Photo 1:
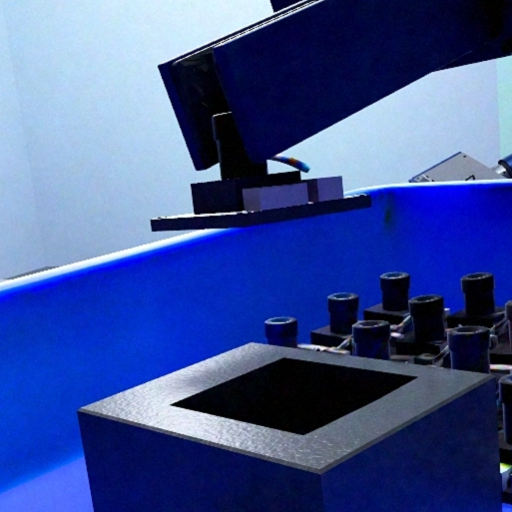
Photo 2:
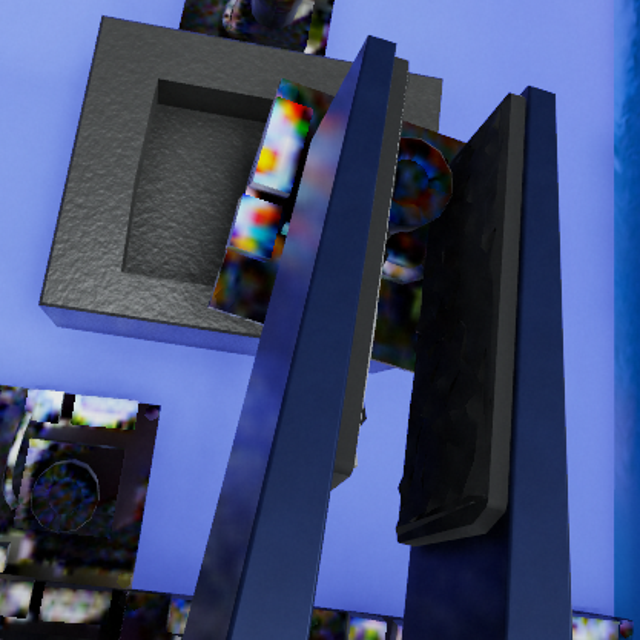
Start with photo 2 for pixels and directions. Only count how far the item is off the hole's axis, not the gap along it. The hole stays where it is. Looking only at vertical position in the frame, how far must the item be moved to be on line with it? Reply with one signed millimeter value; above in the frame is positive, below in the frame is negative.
+15.6 mm
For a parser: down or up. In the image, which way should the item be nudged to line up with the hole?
up
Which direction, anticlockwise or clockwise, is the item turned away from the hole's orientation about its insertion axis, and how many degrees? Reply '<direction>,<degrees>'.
clockwise,8
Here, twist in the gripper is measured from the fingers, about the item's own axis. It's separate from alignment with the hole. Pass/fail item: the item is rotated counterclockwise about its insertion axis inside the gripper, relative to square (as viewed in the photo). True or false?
False
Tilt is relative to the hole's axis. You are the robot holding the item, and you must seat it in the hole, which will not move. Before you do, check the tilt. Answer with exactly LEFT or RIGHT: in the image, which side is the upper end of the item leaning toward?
RIGHT
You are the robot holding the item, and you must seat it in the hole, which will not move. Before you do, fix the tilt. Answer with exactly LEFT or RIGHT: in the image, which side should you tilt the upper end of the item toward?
LEFT
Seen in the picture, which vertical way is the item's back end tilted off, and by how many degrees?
Down, 4°
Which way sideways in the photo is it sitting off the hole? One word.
right
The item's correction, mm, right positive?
-15.6 mm
